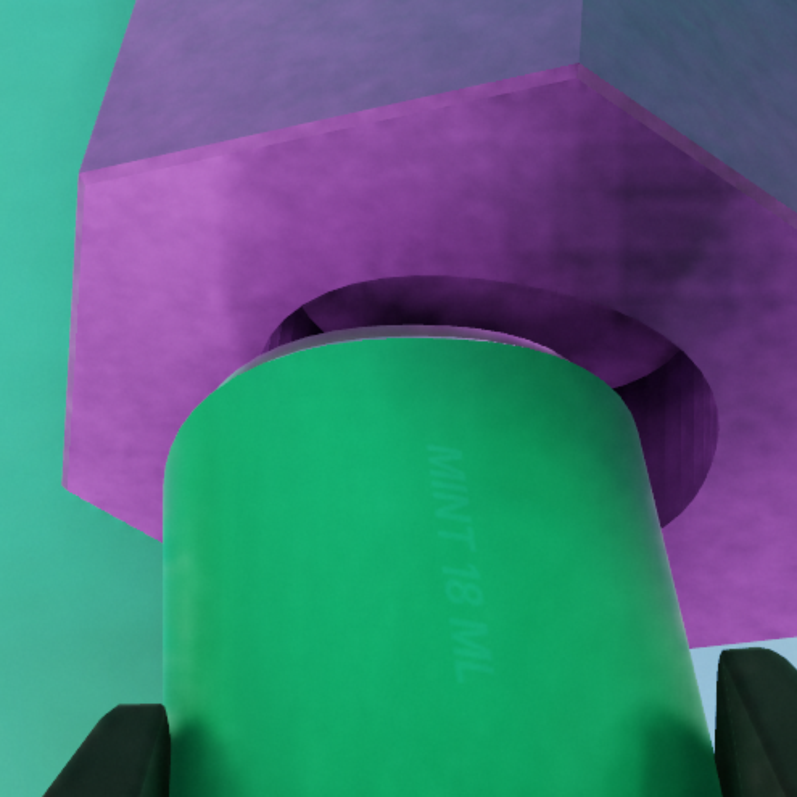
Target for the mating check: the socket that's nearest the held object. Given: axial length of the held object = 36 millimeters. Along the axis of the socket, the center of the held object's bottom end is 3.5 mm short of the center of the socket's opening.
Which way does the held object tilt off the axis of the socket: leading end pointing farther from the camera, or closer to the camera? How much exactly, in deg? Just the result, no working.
1° farther
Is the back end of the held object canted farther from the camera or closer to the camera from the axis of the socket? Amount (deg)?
1° closer
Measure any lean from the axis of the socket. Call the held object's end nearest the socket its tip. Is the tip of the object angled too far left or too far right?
Too far left
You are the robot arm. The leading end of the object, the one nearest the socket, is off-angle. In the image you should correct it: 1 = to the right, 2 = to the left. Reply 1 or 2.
1
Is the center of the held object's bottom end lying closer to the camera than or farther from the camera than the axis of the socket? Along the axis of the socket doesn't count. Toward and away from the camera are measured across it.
closer
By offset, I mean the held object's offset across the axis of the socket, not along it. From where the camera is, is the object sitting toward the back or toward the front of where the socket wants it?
front
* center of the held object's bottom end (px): [395, 430]
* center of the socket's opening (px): [480, 425]
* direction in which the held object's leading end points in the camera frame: [-0.06, -0.62, 0.78]
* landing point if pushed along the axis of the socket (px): [400, 388]
